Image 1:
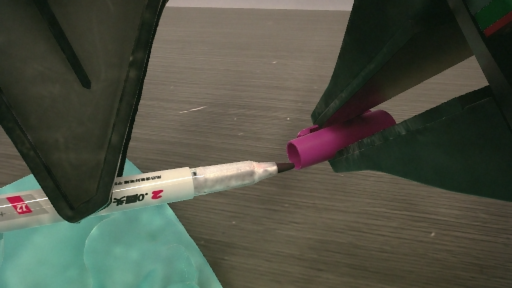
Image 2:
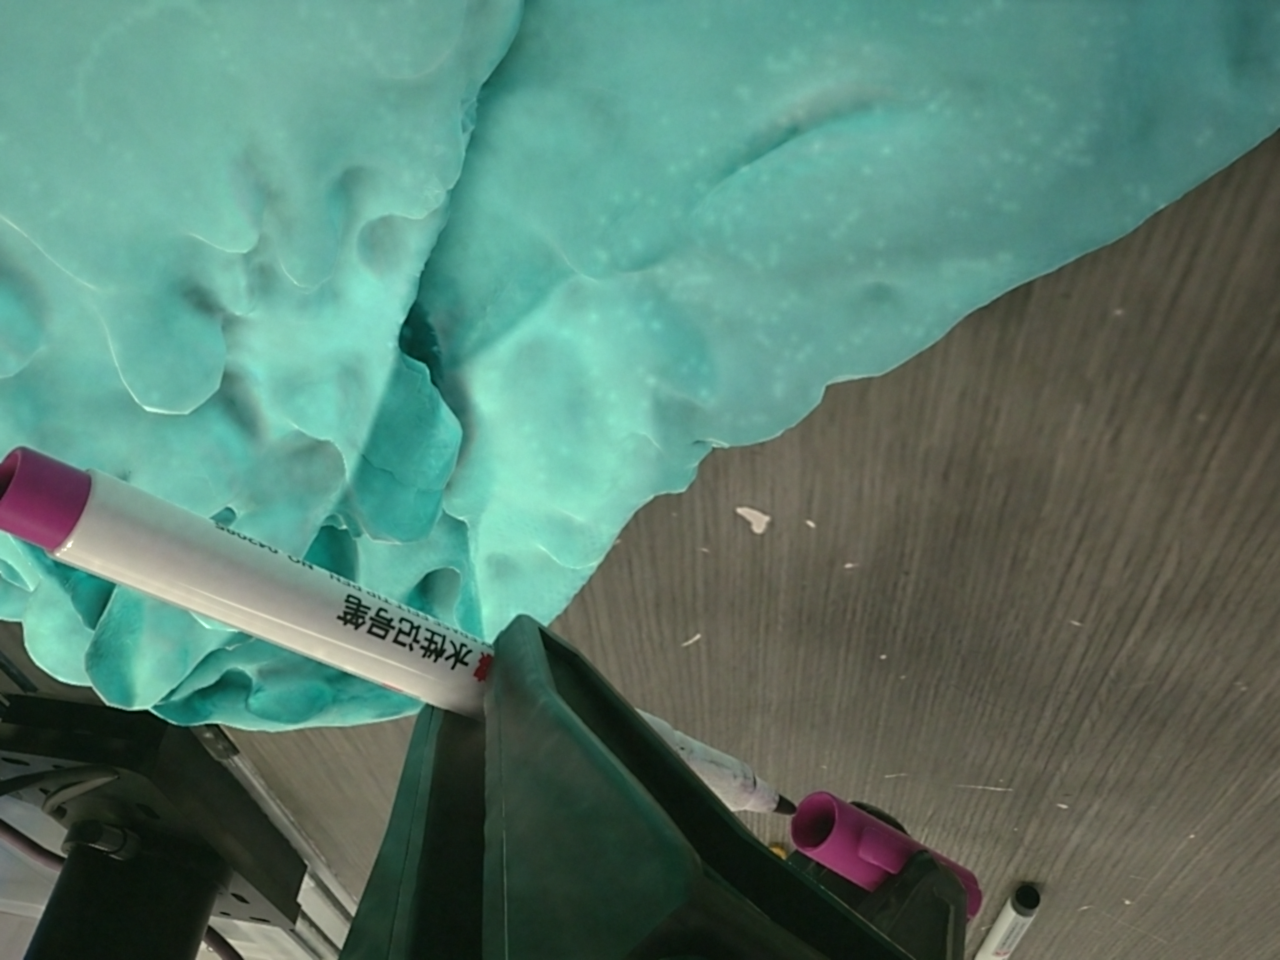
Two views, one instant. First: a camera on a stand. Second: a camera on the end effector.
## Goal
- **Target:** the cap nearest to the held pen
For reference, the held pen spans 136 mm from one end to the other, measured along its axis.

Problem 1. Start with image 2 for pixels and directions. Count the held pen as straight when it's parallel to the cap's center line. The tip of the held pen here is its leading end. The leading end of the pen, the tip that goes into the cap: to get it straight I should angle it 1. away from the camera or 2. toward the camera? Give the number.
2
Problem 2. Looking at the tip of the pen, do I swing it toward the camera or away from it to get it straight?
Toward
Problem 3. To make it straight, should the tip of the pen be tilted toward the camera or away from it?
The tip should be tilted 8° toward the camera.
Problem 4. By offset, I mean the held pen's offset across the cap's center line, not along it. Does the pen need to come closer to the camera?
Yes.
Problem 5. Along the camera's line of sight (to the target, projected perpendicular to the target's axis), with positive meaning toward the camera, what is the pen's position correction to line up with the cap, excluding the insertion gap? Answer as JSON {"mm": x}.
{"mm": 3.6}
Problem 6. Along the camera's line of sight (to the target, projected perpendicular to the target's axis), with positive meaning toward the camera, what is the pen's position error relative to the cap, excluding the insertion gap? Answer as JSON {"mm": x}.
{"mm": -3.6}
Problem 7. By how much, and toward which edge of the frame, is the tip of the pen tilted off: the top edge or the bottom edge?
5° toward the top edge
